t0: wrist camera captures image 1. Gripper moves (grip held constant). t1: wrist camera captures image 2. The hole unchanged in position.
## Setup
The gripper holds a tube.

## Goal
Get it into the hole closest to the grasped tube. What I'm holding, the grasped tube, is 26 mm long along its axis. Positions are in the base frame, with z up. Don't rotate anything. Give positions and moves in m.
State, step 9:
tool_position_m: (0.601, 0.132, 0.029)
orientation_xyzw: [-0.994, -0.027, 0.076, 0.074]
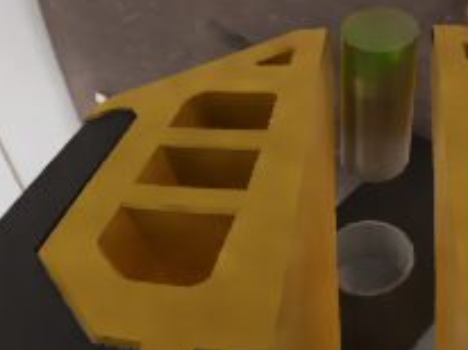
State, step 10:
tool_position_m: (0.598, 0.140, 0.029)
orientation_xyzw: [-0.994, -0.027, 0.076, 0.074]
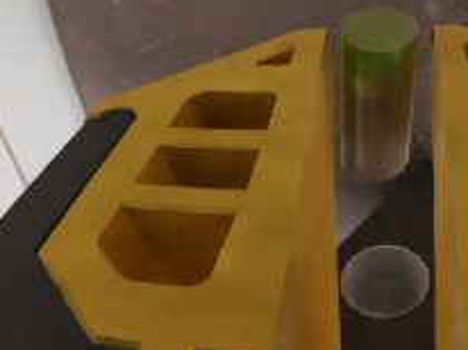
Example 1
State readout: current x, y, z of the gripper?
(0.598, 0.140, 0.029)
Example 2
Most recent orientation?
[-0.994, -0.027, 0.076, 0.074]
